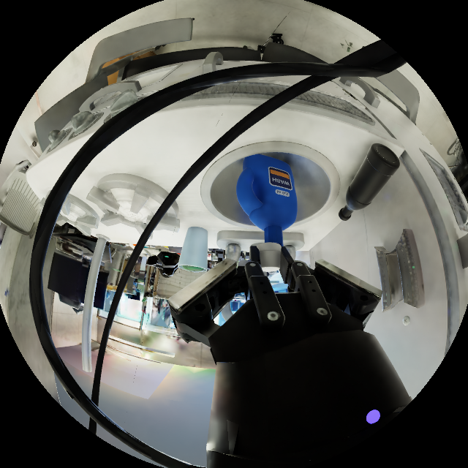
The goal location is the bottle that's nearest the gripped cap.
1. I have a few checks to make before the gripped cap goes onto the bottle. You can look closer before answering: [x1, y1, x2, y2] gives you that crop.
[210, 200, 310, 300]
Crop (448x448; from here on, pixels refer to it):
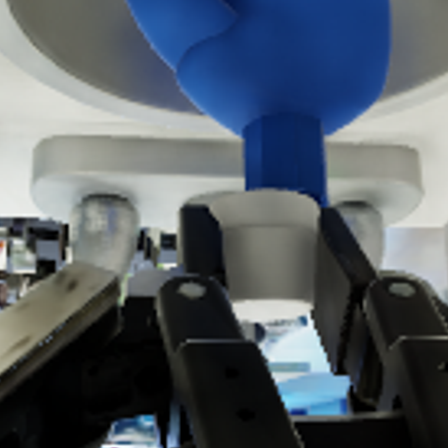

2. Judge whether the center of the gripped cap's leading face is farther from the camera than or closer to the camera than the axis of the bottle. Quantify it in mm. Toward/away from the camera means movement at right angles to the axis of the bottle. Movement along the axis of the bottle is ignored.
closer, 5.7 mm

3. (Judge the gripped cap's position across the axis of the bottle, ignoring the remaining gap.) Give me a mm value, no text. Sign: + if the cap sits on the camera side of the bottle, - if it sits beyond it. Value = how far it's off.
5.7
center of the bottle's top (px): (287, 204)
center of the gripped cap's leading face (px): (262, 210)
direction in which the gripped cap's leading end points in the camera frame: [0.05, -0.90, 0.43]
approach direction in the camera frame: [0.05, -0.91, 0.41]
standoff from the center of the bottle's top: 3.4 mm
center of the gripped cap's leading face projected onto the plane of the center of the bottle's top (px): (261, 196)
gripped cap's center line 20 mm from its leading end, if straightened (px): (264, 298)
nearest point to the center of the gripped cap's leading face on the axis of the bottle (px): (287, 218)
